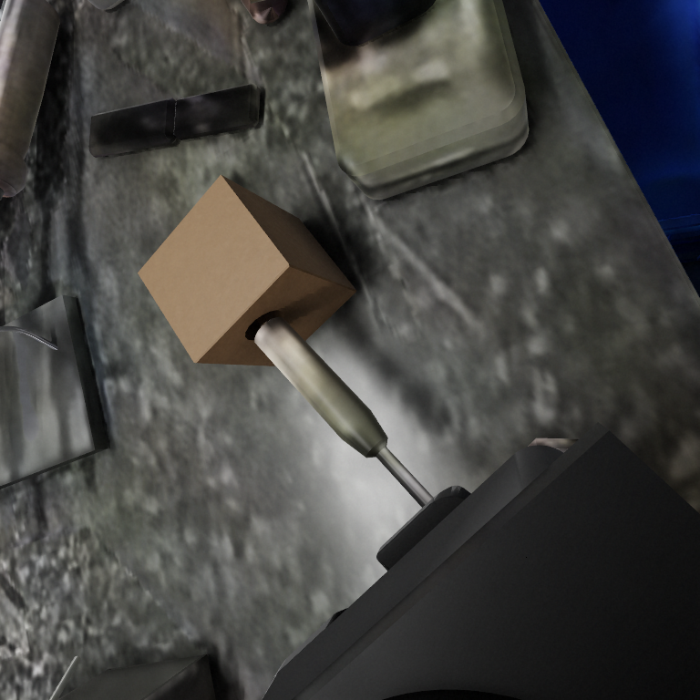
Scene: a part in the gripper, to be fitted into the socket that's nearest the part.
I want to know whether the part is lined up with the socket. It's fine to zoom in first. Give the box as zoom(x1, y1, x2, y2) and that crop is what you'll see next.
zoom(230, 300, 400, 470)
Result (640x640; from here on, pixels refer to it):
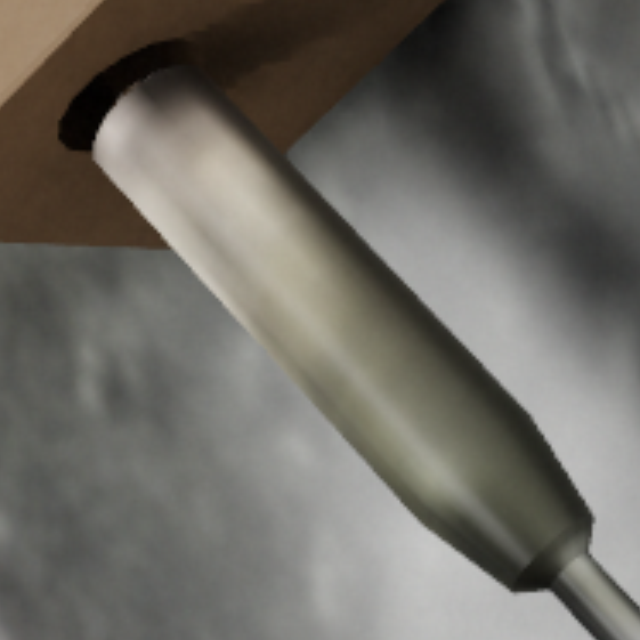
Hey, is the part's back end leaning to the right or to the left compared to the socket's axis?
Right
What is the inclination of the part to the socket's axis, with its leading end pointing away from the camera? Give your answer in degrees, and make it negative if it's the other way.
3
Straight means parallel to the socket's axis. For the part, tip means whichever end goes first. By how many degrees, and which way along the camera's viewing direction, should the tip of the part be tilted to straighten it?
3° toward the camera
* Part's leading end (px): (139, 104)
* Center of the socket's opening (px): (132, 96)
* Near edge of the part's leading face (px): (120, 79)
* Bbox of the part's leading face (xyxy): [87, 56, 189, 151]
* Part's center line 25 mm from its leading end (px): (298, 277)
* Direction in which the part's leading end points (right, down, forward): [-0.66, -0.67, 0.35]
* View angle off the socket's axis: 64°
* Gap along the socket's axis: 1.2 mm
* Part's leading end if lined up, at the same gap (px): (138, 104)
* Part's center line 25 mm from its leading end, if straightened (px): (277, 301)
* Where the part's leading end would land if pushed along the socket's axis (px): (132, 96)
